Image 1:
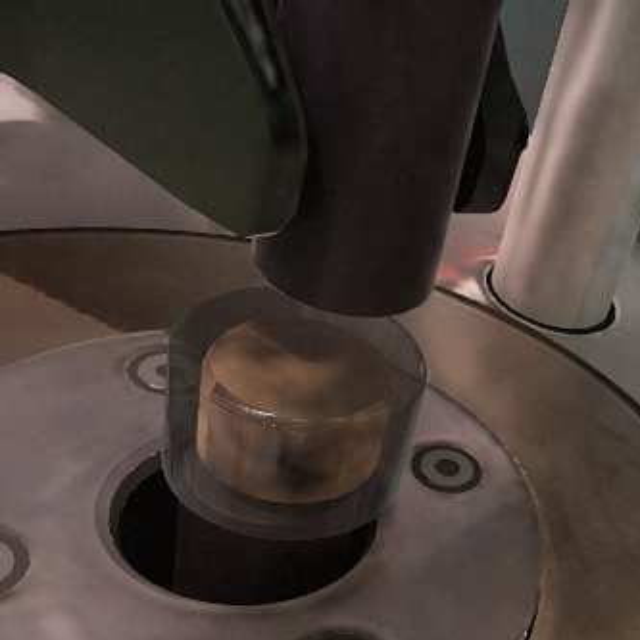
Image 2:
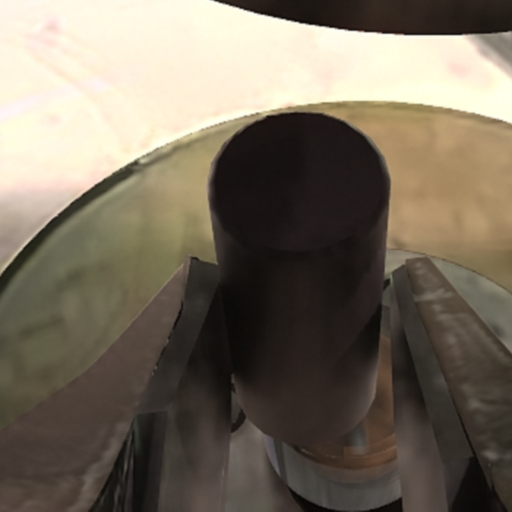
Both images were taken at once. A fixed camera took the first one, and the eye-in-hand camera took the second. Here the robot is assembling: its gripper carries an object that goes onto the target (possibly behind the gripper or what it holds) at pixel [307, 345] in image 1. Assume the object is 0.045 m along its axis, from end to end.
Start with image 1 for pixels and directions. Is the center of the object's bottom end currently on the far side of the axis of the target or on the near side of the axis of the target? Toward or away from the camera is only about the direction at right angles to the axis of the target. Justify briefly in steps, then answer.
Image 1: bottom at (346, 271), target at (307, 345)
Image 2: bottom at (305, 380), target at (351, 376)
Let g be the gap along the axis, d the offset away from image 1's camera, and s the offset to the right in image 1
s ≈ 2.5 mm
In image 1 it looks 8.5 mm out along the axis: 0.8 g + 0.6 d - 0.01 s = 8.5
In image 2 it looks -0.8 mm out along the axis: 0.43 g - 0.73 d + 0.53 s = -0.8
Solving: g = 5.9 mm, d = 6.4 mm
Answer: far side
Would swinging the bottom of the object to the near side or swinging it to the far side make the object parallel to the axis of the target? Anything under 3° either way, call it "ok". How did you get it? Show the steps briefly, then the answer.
If it were straight, the object would be seen about 58° from end-on
It's seen about 58° from end-on
Its tail end leans 58 - 58 = 0°
Answer: ok
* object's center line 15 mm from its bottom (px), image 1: (368, 143)
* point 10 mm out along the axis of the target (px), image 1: (320, 264)
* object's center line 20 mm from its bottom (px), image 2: (302, 303)
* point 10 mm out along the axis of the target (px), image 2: (352, 341)
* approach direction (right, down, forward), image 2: [0.04, 0.58, 0.82]
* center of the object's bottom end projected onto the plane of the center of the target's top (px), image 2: (305, 400)
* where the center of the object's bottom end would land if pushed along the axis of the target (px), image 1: (338, 315)
